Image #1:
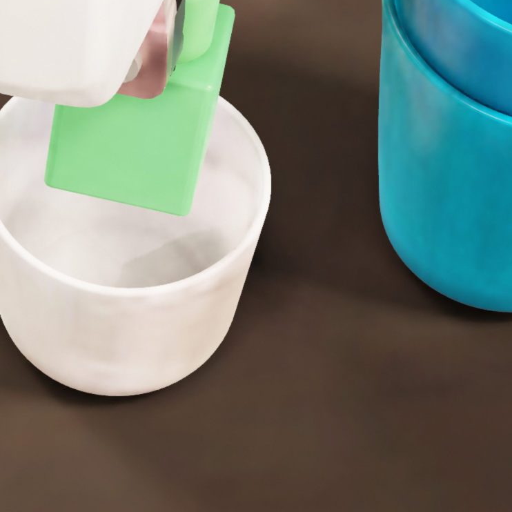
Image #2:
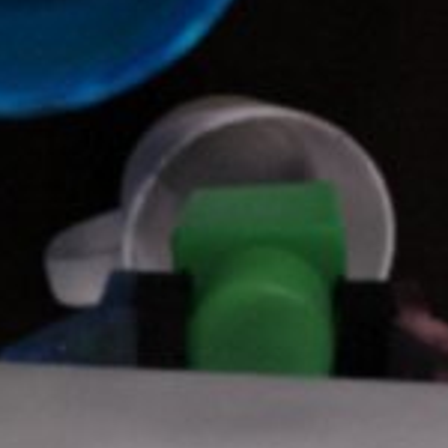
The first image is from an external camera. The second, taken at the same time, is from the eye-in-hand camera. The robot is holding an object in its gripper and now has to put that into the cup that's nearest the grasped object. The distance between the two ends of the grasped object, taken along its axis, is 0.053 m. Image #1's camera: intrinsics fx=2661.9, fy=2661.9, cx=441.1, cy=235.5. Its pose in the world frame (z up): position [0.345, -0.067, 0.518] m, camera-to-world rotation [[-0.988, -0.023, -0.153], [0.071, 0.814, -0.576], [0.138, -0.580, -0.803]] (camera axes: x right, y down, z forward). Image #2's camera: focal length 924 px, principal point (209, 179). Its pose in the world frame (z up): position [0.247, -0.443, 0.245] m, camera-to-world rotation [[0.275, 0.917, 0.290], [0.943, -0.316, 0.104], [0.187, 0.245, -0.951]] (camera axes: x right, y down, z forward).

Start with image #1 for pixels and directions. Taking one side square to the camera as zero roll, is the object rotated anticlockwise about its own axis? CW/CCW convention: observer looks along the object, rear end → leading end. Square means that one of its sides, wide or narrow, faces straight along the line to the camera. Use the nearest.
no
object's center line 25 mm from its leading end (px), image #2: (263, 293)
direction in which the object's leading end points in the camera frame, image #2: [0.09, -0.23, 0.97]

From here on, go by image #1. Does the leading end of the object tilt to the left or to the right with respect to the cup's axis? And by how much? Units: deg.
5 deg left

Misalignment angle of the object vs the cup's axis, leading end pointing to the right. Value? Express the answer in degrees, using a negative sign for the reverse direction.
-5
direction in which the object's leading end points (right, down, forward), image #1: [-0.21, 0.76, 0.61]
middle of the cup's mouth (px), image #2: (260, 248)
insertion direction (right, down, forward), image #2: [-0.19, -0.24, 0.95]
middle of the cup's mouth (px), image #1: (125, 174)
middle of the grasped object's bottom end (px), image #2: (267, 253)

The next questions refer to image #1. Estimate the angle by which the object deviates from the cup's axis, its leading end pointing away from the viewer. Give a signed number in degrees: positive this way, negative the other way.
-15

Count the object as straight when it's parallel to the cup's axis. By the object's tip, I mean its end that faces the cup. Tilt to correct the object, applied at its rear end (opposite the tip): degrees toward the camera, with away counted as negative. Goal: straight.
15°
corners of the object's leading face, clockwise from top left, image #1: (70, 102), (211, 134), (188, 221), (41, 188)
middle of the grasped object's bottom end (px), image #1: (128, 160)
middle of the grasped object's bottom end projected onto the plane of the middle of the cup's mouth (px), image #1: (127, 175)

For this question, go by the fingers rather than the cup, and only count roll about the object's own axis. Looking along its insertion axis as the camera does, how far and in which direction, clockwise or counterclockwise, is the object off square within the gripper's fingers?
It's 6° counterclockwise off square in the fingers.
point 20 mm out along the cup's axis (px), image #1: (129, 117)
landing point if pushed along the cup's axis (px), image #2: (261, 246)
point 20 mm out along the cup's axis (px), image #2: (284, 279)
